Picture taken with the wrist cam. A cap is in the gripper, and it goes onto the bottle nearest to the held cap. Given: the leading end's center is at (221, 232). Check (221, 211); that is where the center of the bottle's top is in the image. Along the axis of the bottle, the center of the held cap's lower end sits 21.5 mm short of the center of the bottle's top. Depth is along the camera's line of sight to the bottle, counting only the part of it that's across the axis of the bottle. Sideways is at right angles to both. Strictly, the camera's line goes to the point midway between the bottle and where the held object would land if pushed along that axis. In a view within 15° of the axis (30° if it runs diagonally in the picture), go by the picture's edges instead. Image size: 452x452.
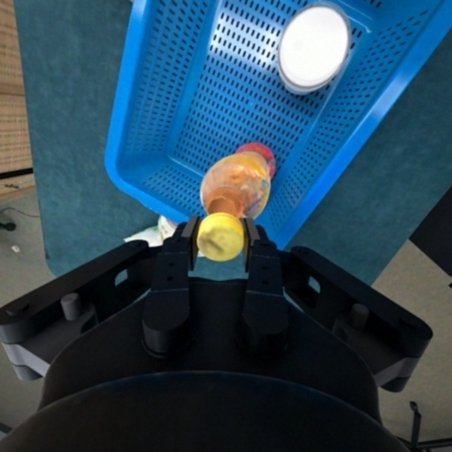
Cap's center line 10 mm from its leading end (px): (220, 240)
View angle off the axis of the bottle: 25°
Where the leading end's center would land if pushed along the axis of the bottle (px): (227, 219)
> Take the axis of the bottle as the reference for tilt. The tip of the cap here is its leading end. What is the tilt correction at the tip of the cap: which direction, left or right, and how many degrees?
Right, 14°
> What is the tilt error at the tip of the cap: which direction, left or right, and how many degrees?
Left, 14°
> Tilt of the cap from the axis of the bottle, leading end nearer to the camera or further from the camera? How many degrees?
0°
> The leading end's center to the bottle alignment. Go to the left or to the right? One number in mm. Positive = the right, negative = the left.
-8
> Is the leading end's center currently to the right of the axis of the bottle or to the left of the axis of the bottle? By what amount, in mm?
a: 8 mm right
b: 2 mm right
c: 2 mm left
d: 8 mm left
a
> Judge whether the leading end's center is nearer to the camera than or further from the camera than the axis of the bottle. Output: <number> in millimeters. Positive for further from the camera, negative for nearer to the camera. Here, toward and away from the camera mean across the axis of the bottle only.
+3
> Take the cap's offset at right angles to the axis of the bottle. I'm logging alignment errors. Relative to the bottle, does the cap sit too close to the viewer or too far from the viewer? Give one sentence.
It sits too far from the viewer.
